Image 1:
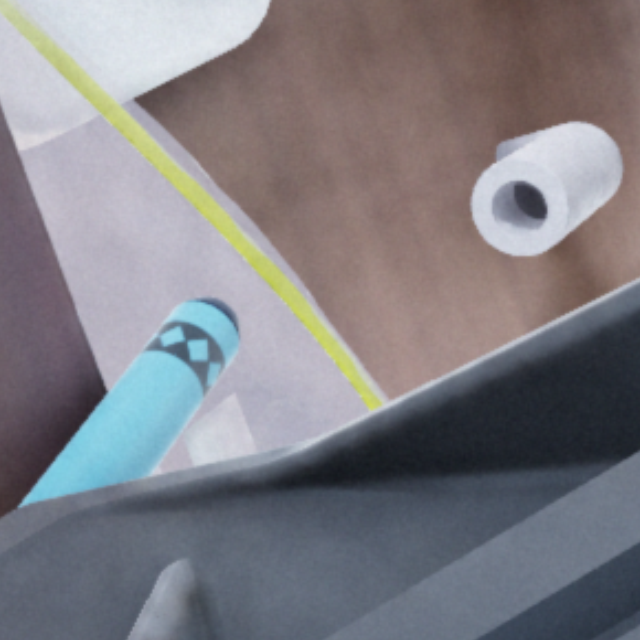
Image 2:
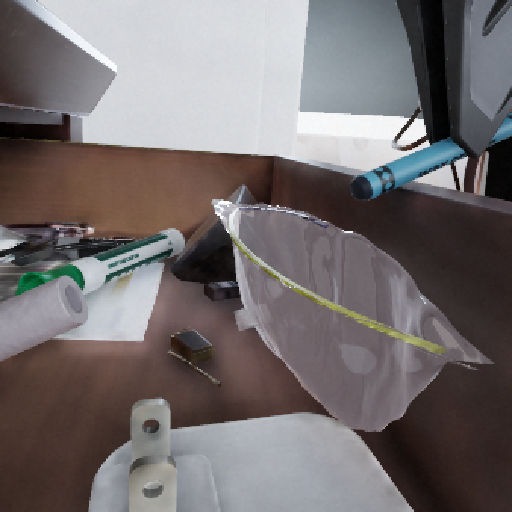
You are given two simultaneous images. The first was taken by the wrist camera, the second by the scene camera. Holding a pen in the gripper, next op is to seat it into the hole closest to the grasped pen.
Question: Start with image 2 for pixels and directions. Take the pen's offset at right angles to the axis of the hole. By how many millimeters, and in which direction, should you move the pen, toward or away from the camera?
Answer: 8 mm away from the camera
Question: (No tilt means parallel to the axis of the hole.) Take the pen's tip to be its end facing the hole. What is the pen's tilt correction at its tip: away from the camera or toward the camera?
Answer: The tip needs 19° away from the camera.
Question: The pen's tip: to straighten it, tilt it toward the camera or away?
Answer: Away, by 19°.
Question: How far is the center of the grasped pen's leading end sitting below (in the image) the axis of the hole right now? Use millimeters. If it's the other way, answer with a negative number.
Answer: 5
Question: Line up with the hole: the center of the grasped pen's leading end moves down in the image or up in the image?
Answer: Up
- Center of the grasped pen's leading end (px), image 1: (216, 316)
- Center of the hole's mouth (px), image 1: (519, 208)
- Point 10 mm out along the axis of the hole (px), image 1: (499, 222)
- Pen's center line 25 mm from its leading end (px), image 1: (101, 471)
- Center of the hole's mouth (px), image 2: (74, 299)
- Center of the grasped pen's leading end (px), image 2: (355, 191)
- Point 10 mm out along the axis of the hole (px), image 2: (105, 285)
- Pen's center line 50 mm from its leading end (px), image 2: (471, 141)
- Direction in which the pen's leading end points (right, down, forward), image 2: [-0.86, 0.36, -0.36]
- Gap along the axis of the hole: 89 mm
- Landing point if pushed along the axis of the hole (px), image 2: (69, 319)
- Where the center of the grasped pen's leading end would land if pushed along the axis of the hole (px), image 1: (485, 159)
